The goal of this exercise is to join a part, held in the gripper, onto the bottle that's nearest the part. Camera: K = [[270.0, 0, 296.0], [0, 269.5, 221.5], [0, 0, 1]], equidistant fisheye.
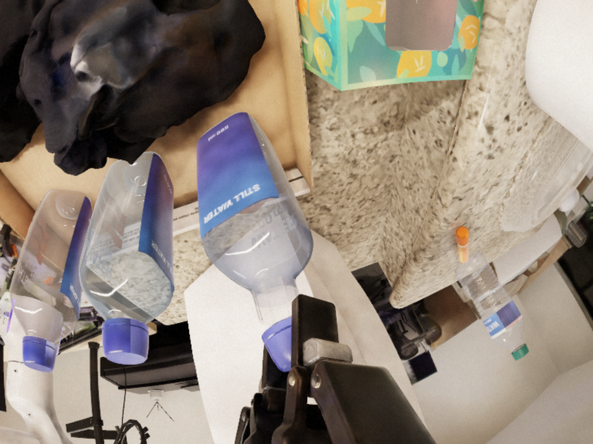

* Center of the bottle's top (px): (282, 316)
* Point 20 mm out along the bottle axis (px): (292, 350)
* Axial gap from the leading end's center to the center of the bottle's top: 0.58 cm
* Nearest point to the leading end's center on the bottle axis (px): (285, 325)
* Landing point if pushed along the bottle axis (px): (285, 316)
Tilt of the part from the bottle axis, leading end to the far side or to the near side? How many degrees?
Near side, 1°
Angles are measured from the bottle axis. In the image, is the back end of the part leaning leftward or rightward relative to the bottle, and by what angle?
Rightward, 7°
